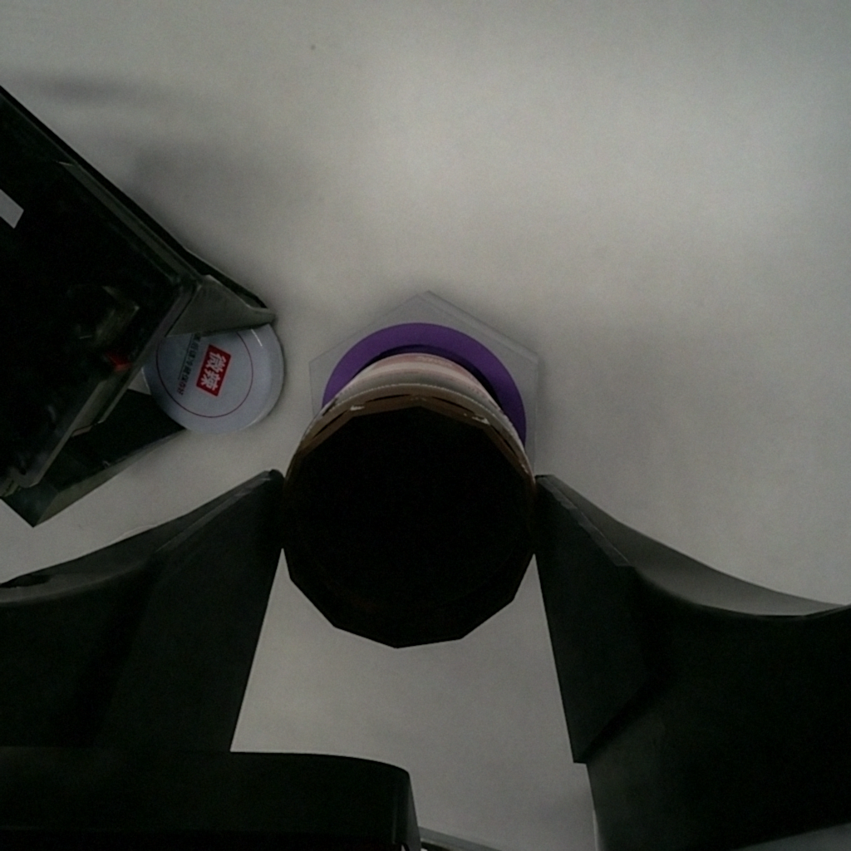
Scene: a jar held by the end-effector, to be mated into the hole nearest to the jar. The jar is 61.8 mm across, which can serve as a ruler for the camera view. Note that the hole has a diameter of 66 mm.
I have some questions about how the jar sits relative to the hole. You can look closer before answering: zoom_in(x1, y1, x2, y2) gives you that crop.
zoom_in(190, 260, 620, 690)
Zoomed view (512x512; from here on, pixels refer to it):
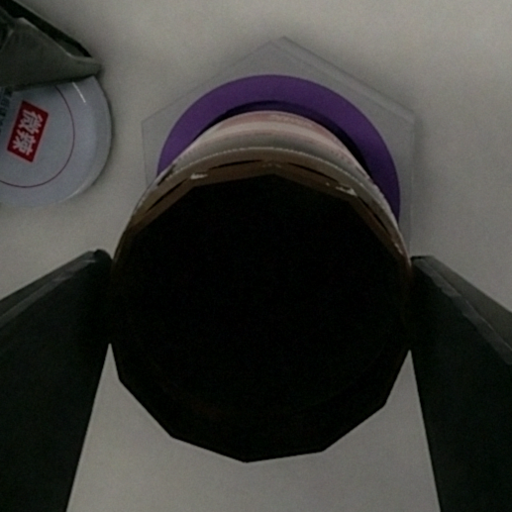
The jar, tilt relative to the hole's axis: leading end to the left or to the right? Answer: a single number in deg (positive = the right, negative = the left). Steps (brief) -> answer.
Leading end at x=268, y=209
50 mm back along its center line: x=264, y=251
If it were straight, that would be at x=225, y=269
The difference has a component of 39.0 px to the right
At about 3.99 px/mm, that's 39.0 / 3.99 = 9.8 mm
Its rear end leans asin(9.8 / 50) = 11° that way, so its leading end points to the left
Final answer: -11
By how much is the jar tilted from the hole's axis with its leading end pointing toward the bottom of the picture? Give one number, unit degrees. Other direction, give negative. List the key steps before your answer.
Leading end at x=268, y=209
50 mm back along its center line: x=264, y=251
If it were straight, that would be at x=225, y=269
The difference has a component of 18.4 px toward the top of the picture
At about 3.82 px/mm, that's 18.4 / 3.82 = 4.8 mm
Its rear end leans asin(4.8 / 50) = 6° that way, so its leading end points toward the bottom of the picture
Final answer: 6
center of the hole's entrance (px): x=273, y=200
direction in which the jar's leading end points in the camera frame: [0.00, -0.19, 0.98]
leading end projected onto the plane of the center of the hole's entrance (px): x=275, y=199
